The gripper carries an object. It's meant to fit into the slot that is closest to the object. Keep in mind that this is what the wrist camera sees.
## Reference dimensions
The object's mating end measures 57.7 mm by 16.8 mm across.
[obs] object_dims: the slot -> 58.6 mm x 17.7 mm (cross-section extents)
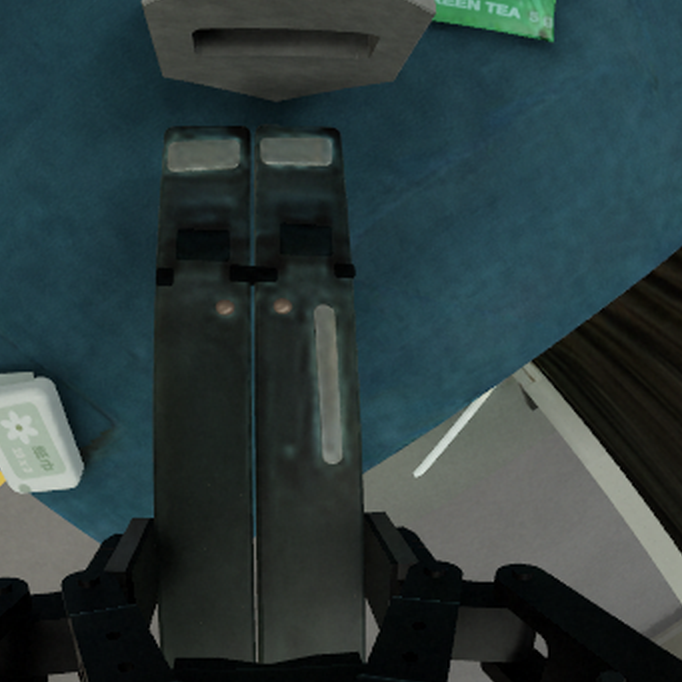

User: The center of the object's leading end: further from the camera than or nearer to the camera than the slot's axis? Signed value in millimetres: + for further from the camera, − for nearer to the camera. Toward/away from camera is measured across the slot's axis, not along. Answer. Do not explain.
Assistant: 17.0
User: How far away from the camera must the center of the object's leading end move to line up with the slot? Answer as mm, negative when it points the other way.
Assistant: -17.0
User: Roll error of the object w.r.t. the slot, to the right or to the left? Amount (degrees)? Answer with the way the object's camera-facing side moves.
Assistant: 1 degree left
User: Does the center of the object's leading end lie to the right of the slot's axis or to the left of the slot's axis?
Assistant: Left
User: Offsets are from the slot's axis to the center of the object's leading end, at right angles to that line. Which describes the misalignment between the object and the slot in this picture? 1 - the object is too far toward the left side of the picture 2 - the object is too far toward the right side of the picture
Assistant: 1
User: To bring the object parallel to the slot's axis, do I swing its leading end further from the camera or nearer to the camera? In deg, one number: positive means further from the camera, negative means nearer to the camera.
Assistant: -14
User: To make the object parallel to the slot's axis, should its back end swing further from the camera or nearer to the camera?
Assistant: Further
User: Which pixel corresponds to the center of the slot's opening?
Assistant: (285,42)
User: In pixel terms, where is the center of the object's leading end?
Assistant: (252,135)
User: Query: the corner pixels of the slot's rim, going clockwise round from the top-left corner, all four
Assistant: (191,29), (381,34), (369,60), (195,56)
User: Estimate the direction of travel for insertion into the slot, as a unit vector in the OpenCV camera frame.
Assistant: [-0.01, -1.00, -0.08]
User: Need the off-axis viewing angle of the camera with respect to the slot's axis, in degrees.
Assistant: 59
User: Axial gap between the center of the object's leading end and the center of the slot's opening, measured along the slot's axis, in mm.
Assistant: 26.9 mm
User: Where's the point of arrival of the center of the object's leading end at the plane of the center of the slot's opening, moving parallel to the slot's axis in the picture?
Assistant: (252,67)
